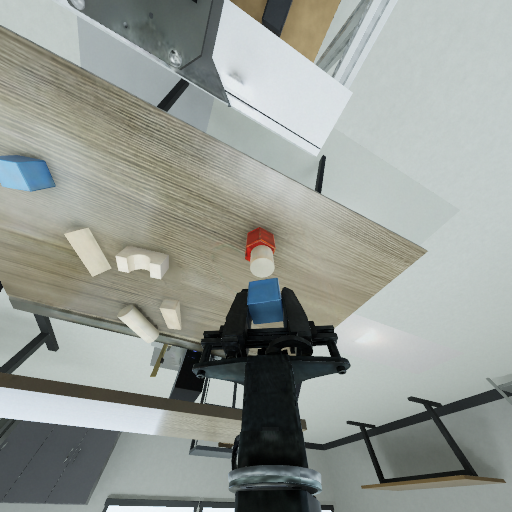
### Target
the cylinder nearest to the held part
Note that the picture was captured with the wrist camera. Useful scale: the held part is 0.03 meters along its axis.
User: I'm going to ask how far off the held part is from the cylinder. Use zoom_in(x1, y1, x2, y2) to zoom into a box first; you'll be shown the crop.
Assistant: zoom_in(220, 240, 320, 340)
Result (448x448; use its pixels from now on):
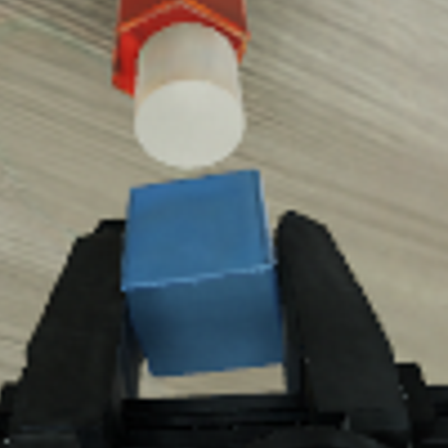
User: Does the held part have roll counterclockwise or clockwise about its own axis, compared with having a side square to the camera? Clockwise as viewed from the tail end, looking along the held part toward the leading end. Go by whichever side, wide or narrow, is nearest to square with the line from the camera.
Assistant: counterclockwise
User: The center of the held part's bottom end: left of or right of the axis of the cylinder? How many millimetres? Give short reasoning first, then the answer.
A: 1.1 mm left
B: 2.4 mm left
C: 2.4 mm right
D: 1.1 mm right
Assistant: Leading end at [203, 222], cylinder at [189, 126]
Gap along the axis ≈ 30.5 mm
Pushed straight on, it lands at [199, 139]
Its miss has a component of 9.3 px right
Scale that way ≈ 3.83 px/mm
Offset = 9.3 / 3.83 = 2.4 mm
=> C
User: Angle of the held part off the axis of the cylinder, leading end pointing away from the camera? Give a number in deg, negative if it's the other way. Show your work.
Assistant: Leading end at [203, 222]
20 mm back along its center line: [206, 290]
If it were straight, that would be at [207, 291]
The difference has a component of 0.9 px towards the camera
At about 3.27 px/mm, that's 0.9 / 3.27 = 0.3 mm
Its tail end leans asin(0.3 / 20) = 1° that way, so its leading end points away from the camera
=> 1
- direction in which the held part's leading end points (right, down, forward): [0.02, -0.54, 0.84]
